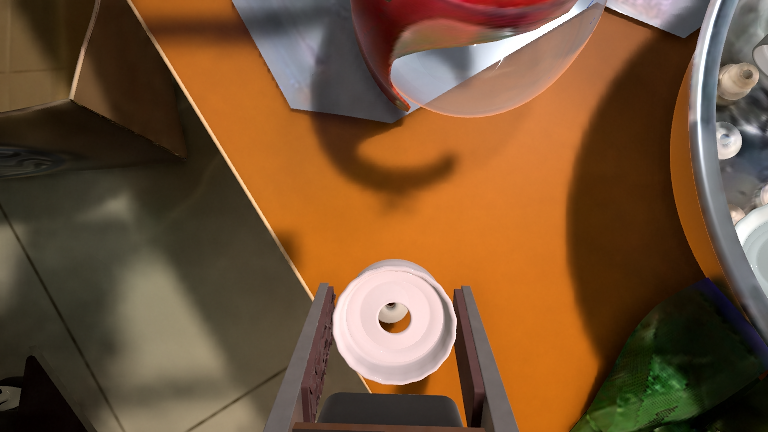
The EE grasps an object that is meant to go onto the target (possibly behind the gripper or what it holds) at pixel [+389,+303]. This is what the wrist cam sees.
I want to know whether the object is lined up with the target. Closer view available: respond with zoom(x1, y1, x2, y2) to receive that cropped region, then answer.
zoom(330, 240, 490, 400)
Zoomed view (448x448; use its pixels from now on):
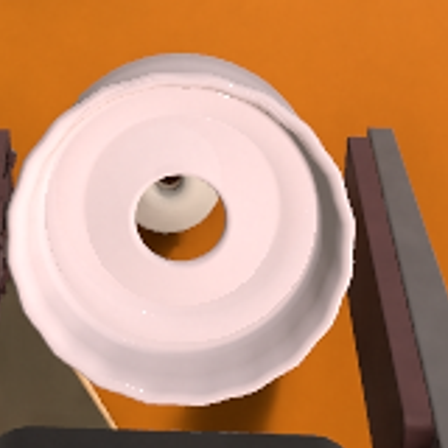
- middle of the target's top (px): [167, 178]
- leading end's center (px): [181, 185]
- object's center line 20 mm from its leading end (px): [179, 234]
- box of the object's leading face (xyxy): [46, 52, 317, 313]
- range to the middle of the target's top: 20.1 cm
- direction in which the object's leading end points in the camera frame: [0.04, -0.14, 0.99]
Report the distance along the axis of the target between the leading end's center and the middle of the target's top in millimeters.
Can't tell exactly when looking along the axis: roughly 2 to 23 mm. A side view would settle it.
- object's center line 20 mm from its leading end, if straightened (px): [179, 203]
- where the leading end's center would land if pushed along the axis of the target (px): [181, 180]
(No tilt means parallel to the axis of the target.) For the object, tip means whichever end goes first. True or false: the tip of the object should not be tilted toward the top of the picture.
True
